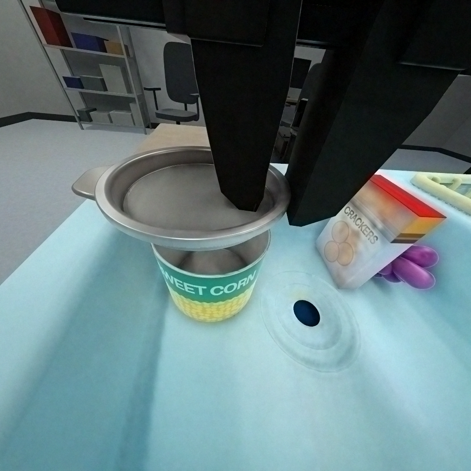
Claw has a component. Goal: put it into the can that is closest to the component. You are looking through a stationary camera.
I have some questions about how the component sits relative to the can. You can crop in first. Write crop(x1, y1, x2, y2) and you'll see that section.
crop(50, 120, 290, 360)
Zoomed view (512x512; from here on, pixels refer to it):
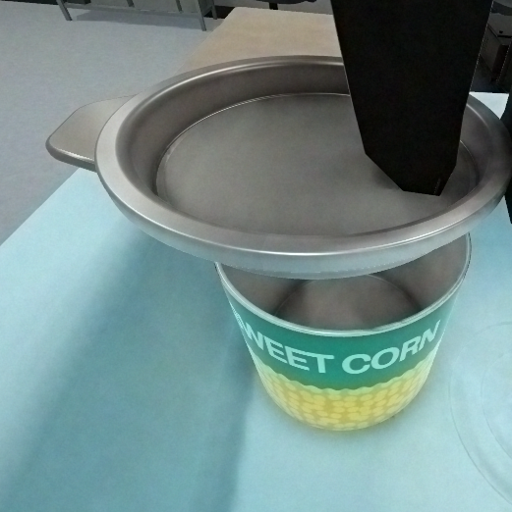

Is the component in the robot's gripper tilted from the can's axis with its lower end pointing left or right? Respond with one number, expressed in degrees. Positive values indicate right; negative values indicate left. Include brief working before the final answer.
Lower end at (328, 164)
10 mm back along its center line: (324, 110)
If it were straight, that would be at (325, 109)
The difference has a component of 0.7 px left
At about 6.34 px/mm, that's 0.7 / 6.34 = 0.1 mm
Its upper end leans asin(0.1 / 10) = 1° that way, so its lower end points right
Answer: +1

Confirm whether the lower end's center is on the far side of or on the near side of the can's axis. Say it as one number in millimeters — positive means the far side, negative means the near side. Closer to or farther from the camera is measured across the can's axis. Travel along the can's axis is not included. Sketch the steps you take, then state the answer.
Lower end at (328, 164), can at (348, 225)
Gap along the axis ≈ 21.2 mm
Pushed straight in, it lands at (331, 246)
Its miss has a component of 20.7 px to the near side
Scale that way ≈ 2.93 px/mm
Offset = 20.7 / 2.93 = 7.1 mm
Answer: -7.1

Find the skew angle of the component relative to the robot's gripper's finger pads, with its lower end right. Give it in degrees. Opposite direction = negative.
0

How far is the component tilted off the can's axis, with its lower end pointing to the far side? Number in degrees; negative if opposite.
0

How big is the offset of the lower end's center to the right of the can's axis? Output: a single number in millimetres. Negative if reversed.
-4.0

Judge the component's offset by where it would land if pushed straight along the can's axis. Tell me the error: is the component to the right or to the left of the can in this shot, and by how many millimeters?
To the left, 4.0 millimeters

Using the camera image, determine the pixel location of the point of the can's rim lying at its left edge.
(220, 226)

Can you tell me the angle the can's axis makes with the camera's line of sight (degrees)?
48

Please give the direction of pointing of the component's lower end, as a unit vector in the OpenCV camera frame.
[-0.09, 0.70, 0.71]

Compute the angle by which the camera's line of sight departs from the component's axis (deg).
58
